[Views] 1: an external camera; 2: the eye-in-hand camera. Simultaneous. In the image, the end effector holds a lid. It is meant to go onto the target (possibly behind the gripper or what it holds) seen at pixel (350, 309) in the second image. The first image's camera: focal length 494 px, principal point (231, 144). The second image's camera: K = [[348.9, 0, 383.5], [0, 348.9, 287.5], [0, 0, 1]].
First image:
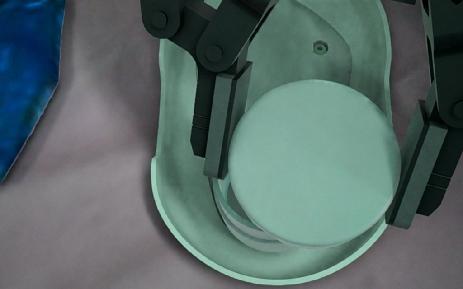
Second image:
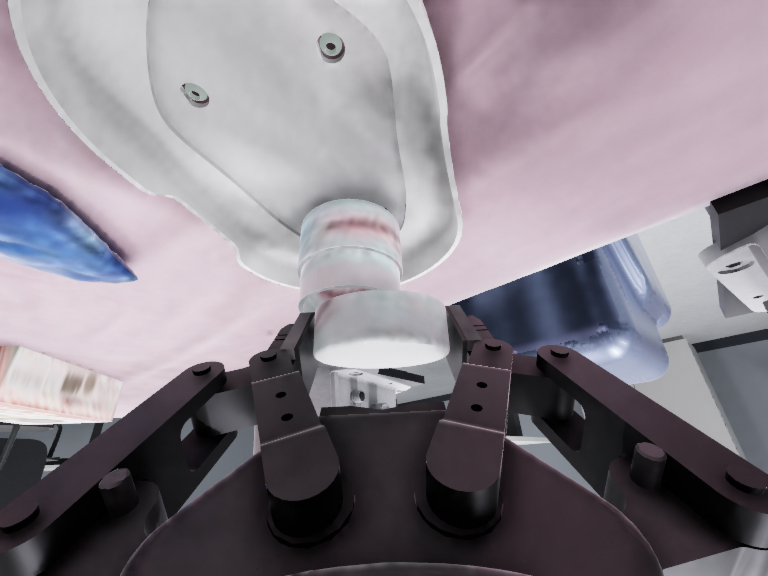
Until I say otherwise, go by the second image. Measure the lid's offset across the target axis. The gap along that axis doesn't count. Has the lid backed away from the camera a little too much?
No

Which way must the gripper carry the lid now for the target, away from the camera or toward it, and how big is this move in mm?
Away from the camera, 3.3 mm.

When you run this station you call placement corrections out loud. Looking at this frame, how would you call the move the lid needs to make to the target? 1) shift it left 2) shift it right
1

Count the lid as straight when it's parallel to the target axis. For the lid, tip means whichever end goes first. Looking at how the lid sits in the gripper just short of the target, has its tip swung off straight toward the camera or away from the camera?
Its tip has swung 4.9° toward the camera.

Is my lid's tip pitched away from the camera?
No.

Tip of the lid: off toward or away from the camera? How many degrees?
Toward, 4.9°
